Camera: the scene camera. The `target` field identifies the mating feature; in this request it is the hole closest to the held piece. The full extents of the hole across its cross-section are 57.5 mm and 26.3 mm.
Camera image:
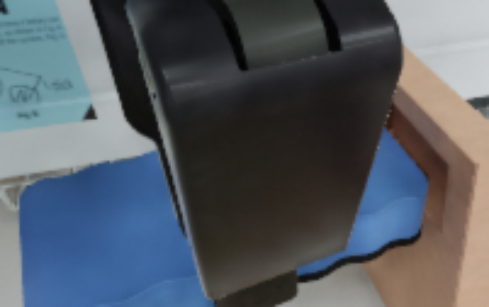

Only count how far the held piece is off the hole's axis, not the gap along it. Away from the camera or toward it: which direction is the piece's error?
Away from the camera.

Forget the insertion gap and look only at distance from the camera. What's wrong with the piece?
Too far from the camera.

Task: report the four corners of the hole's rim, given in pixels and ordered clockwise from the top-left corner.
(368, 75), (449, 165), (441, 234), (368, 136)

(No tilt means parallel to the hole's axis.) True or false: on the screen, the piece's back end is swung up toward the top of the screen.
False

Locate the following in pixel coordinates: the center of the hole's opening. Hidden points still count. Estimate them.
(402, 148)

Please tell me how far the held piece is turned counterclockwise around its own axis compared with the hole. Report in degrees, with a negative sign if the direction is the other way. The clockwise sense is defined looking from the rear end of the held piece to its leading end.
-5

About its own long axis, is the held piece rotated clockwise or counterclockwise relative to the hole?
Clockwise

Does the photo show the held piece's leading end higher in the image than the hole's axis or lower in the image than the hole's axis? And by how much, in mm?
Lower, 3.9 mm

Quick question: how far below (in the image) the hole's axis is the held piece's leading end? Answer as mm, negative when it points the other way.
3.9

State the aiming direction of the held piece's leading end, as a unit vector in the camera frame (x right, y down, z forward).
[0.87, -0.27, 0.40]

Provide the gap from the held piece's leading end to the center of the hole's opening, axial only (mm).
2.2 mm

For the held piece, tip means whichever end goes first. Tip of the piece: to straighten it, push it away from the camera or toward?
Toward

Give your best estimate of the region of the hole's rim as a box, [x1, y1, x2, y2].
[368, 75, 449, 234]

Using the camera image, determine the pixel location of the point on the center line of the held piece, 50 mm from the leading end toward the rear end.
(248, 208)

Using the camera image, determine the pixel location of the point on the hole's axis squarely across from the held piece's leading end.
(396, 150)

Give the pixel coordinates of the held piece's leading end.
(392, 163)
